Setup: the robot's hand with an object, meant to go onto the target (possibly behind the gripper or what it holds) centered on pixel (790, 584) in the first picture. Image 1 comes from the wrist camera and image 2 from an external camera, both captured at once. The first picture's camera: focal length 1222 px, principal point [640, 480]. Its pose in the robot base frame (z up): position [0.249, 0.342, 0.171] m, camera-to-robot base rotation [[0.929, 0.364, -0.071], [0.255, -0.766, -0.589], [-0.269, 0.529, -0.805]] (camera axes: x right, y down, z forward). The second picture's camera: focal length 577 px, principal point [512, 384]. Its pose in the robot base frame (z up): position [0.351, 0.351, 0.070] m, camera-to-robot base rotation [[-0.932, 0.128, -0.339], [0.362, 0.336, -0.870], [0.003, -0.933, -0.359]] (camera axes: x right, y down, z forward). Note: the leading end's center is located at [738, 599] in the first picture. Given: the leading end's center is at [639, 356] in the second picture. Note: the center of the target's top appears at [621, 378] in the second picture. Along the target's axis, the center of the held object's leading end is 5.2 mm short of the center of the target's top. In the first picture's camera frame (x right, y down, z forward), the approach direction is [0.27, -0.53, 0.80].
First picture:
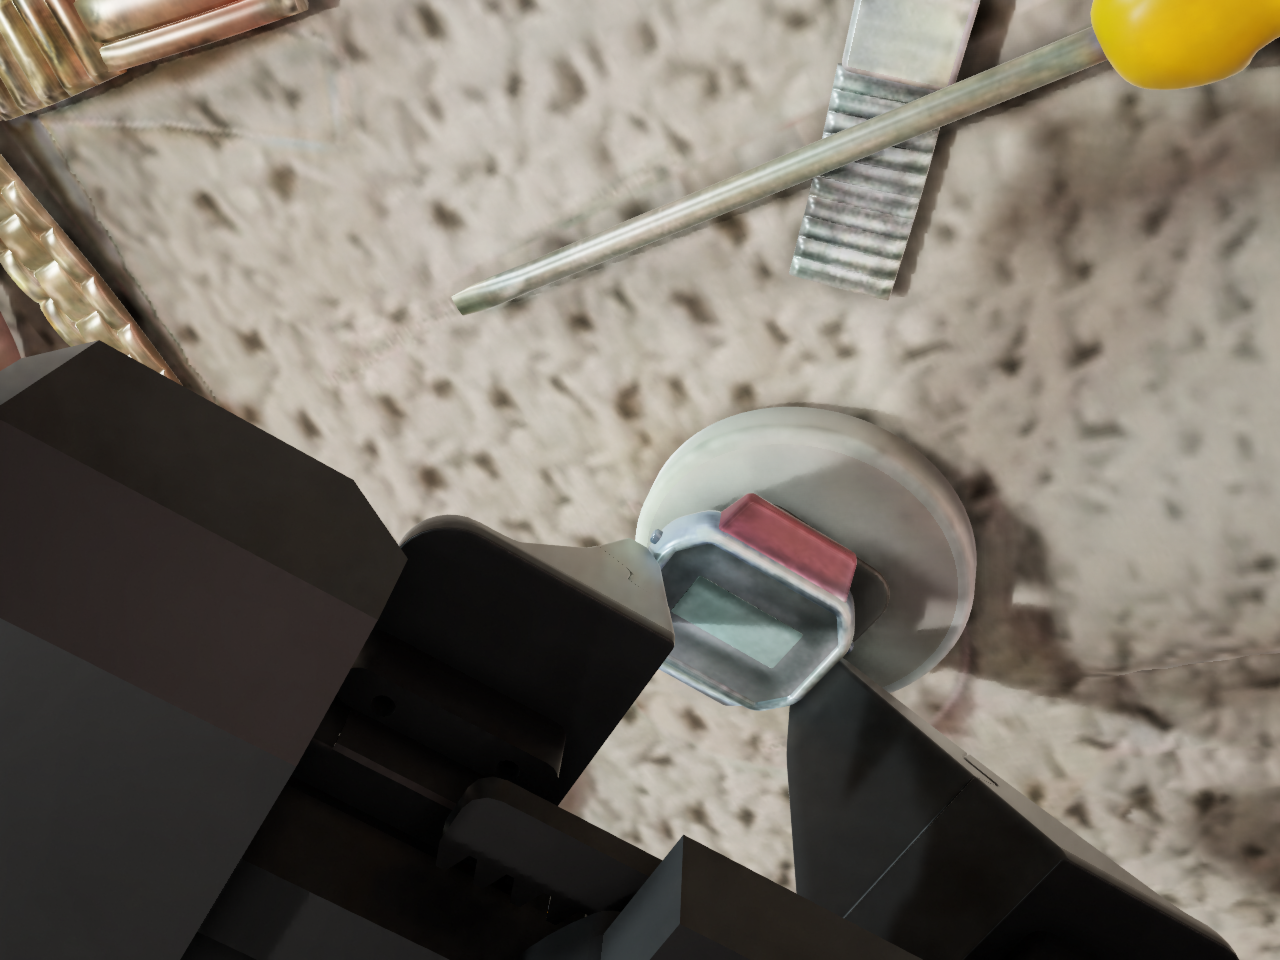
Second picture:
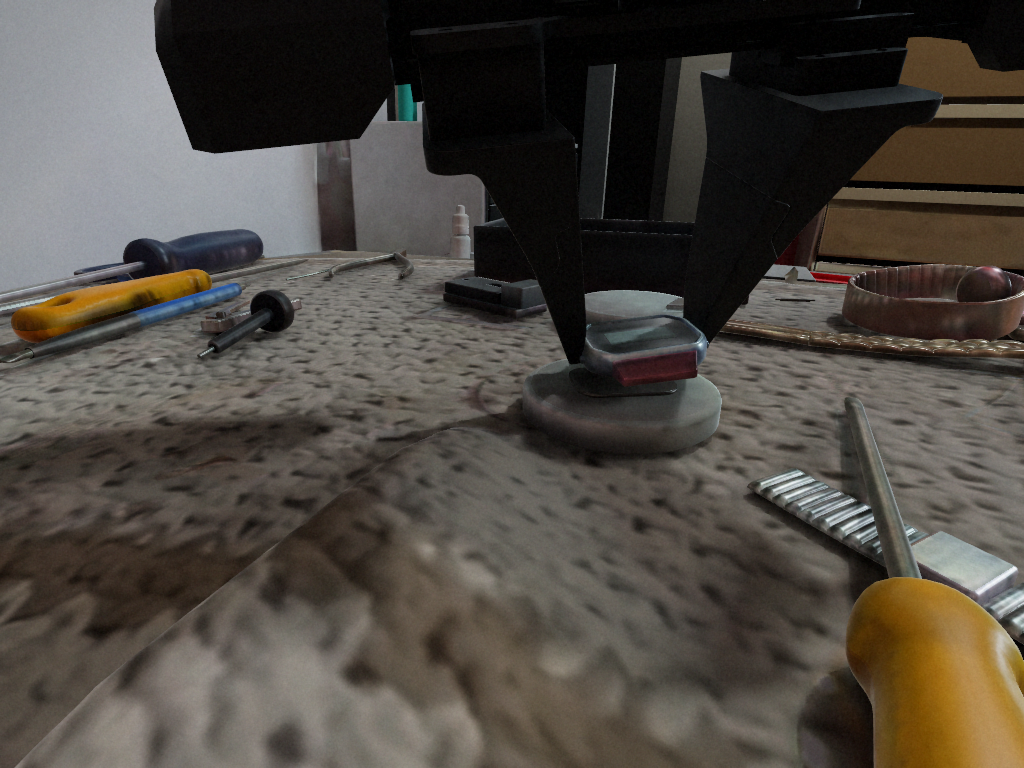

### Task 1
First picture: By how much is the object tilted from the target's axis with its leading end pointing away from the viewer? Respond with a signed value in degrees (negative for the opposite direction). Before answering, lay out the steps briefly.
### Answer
If it were straight, the object would be seen about 40° from end-on
It's seen about 38° from end-on
Its tail end leans 40 - 38 = 2° toward the viewer, so its leading end points away from the viewer
=> +2

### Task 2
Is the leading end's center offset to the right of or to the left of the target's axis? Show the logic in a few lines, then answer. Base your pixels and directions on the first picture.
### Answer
Leading end at [738, 599], target at [790, 584]
Gap along the axis ≈ 5.2 mm
Pushed straight on, it lands at [744, 580]
Its miss has a component of 45.5 px to the left
Scale that way ≈ 6.07 px/mm
Offset = 45.5 / 6.07 = 7.5 mm
=> left

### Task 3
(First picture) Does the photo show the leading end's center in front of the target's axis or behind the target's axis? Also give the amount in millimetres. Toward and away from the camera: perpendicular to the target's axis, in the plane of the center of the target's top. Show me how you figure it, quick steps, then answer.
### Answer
The first picture: leading end at [738, 599], target at [790, 584]
The second picture: leading end at [639, 356], target at [621, 378]
Let g be the gap along the axis, d the offset away from the first picture's camera, and s the offset to the right in the first picture
s ≈ -7.5 mm
In the first picture it looks 4.8 mm out along the axis: 0.62 g + 0.78 d + 0.02 s = 4.8
In the second picture it looks 7.1 mm out along the axis: 0.94 g + 0.27 d - 0.21 s = 7.1
Solving: g = 5.3 mm, d = 2.2 mm
=> behind, 2.2 mm

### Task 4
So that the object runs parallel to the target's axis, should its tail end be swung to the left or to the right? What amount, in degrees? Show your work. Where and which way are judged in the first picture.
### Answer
Leading end at [738, 599]
10 mm back along its center line: [732, 638]
If it were straight, that would be at [724, 638]
The difference has a component of 7.4 px to the right
At about 6.42 px/mm, that's 7.4 / 6.42 = 1.2 mm
Its tail end leans asin(1.2 / 10) = 7° that way, so its leading end points to the left
=> left, 7°

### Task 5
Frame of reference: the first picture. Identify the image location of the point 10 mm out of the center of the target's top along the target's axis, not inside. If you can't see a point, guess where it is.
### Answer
[780, 622]

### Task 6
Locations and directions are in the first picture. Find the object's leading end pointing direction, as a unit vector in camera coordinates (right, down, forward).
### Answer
[0.15, -0.53, 0.83]

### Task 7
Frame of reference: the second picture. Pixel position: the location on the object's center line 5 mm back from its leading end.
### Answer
[639, 340]

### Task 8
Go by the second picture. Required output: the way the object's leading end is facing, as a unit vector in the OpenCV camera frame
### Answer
[0.08, 0.90, 0.43]

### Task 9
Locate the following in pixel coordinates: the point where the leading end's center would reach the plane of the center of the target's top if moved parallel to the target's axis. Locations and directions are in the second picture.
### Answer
[637, 372]

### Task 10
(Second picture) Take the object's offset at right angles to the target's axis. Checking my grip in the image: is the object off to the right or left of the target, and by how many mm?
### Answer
Right, 4.5 mm

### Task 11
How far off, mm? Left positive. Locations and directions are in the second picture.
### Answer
-4.5 mm

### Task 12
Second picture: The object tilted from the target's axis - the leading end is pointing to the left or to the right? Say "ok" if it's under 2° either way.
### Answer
right
